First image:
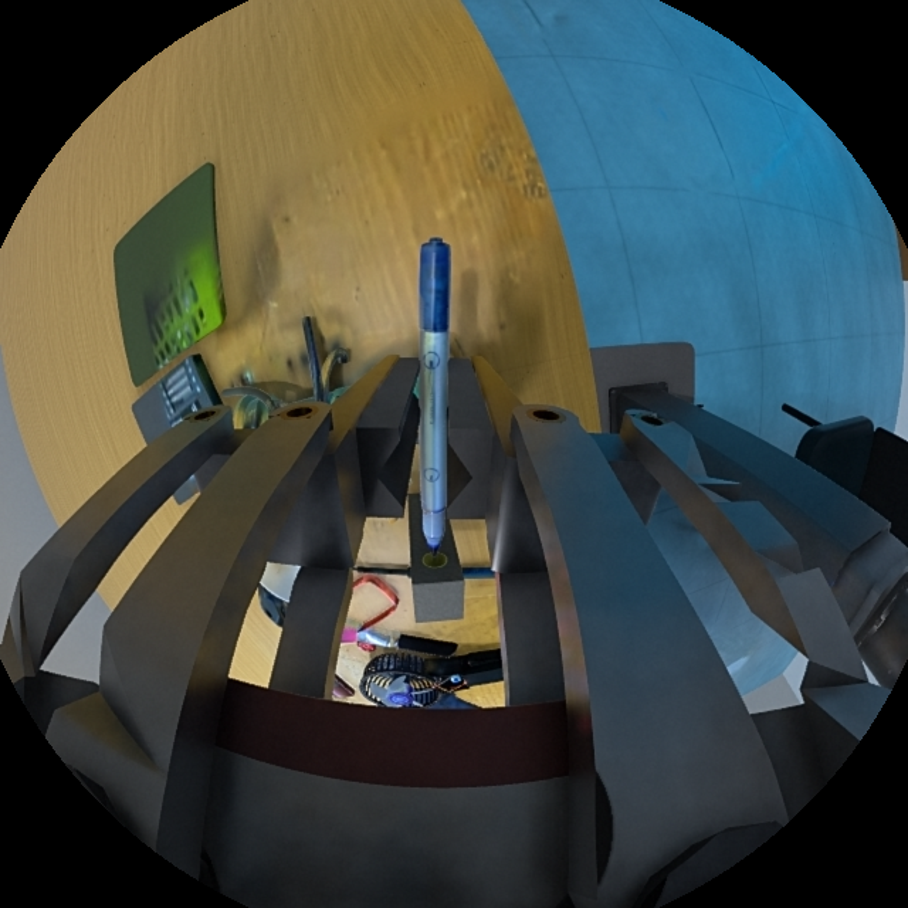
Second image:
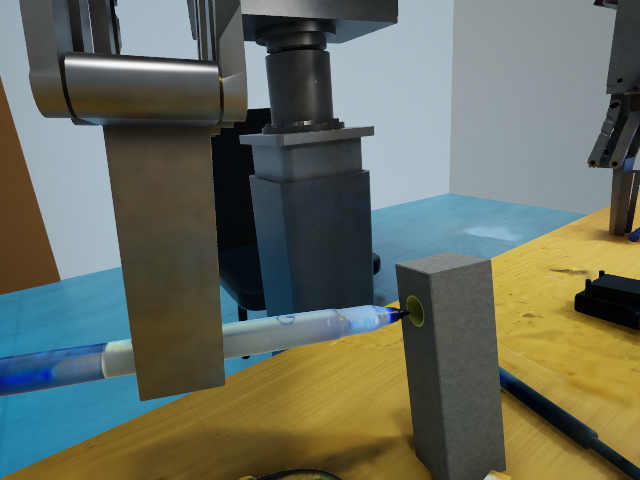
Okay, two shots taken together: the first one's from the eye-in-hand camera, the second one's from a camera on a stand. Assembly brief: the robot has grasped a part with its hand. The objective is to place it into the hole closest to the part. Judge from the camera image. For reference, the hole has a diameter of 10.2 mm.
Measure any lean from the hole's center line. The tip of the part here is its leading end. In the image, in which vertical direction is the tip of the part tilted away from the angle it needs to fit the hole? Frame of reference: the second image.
Down
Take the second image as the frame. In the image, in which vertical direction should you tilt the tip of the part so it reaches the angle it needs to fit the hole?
Up
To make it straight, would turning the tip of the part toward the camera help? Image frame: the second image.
Yes
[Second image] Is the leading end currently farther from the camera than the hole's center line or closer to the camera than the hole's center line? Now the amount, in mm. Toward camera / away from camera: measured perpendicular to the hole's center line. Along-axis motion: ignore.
0 mm
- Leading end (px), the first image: [434, 557]
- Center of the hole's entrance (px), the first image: [434, 559]
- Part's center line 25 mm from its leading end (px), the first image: [434, 512]
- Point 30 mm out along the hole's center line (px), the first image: [433, 502]
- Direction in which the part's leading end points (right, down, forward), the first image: [-0.03, 0.89, 0.45]
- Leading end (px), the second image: [411, 311]
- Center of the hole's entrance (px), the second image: [415, 310]
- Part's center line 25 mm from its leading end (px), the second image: [345, 322]
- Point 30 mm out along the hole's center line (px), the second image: [336, 331]
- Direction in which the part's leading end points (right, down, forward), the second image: [0.95, -0.08, 0.31]
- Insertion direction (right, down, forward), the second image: [0.94, -0.17, 0.31]
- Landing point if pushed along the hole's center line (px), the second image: [415, 310]
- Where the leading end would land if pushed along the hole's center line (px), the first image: [434, 559]
